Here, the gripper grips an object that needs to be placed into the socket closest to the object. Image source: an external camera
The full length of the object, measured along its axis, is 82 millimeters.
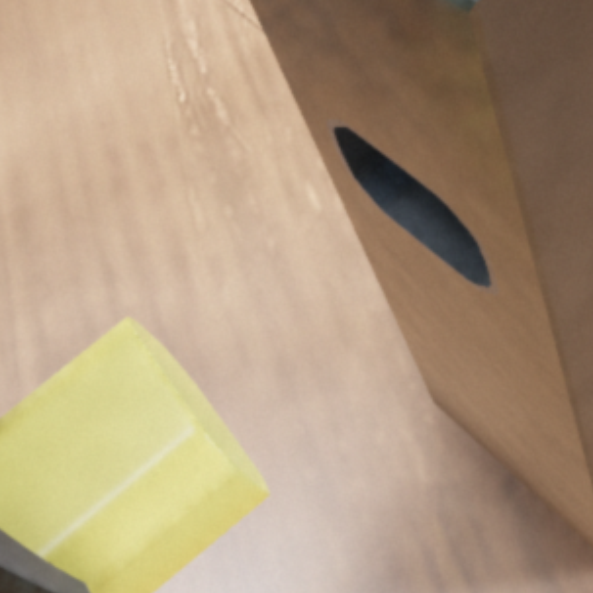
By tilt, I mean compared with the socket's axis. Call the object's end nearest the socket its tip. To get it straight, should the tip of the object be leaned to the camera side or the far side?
Lean it 8° to the far side.
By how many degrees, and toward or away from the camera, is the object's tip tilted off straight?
8 degrees, toward the camera.
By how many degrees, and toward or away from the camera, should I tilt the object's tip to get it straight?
8 degrees, away from the camera.
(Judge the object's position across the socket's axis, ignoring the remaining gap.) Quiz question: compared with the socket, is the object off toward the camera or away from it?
Toward it
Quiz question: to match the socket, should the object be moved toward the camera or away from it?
Away from it
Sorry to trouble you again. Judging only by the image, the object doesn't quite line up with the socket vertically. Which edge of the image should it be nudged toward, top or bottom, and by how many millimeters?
Top, 1.7 mm
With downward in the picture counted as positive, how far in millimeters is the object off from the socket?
+1.7 mm
